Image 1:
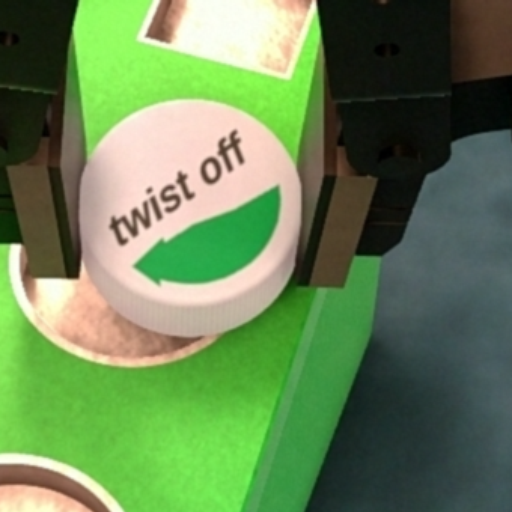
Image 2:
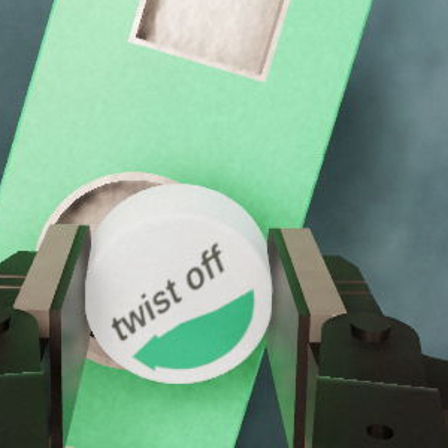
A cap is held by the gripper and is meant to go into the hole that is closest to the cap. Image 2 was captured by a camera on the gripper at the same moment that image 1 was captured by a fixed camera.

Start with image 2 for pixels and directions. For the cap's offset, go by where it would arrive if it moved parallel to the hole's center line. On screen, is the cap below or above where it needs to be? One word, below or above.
above

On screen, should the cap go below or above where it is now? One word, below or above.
below

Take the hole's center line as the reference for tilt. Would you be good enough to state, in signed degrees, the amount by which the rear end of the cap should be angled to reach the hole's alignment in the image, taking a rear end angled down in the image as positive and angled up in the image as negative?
-12°

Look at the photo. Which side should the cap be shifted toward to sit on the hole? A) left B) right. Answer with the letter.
A

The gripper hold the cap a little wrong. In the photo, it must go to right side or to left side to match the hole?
Left side
